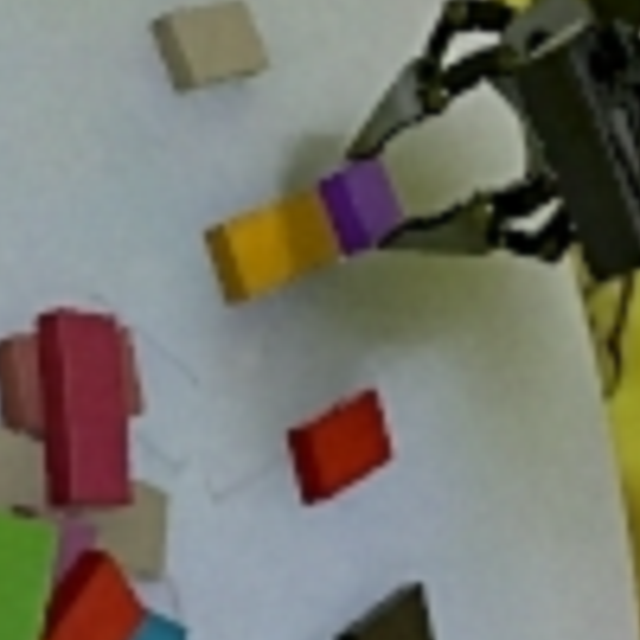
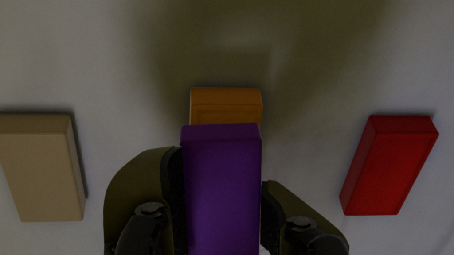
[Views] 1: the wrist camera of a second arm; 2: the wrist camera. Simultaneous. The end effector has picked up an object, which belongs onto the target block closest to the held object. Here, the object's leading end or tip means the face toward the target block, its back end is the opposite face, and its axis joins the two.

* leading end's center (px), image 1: [348, 207]
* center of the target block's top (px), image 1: [293, 237]
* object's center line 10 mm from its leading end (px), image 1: [369, 197]
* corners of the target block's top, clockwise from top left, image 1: [223, 221], [332, 180], [356, 251], [249, 300]
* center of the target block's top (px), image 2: [220, 179]
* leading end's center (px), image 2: [221, 186]
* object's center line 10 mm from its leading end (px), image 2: [222, 201]
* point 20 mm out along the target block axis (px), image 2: [223, 215]
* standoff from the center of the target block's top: 19.4 mm
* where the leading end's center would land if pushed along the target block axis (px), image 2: [217, 151]
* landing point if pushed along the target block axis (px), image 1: [313, 222]
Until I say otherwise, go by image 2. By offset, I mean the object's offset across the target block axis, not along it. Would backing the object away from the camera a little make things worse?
No
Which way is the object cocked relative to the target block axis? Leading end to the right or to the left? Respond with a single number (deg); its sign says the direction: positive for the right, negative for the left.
0
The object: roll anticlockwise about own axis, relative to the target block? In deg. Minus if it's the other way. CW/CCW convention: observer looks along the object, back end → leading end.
4
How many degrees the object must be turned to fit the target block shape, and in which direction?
4° clockwise
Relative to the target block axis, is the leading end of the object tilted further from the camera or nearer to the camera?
further
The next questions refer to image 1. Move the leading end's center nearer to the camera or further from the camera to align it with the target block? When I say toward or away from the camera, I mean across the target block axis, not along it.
nearer
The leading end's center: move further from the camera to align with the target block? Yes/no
no
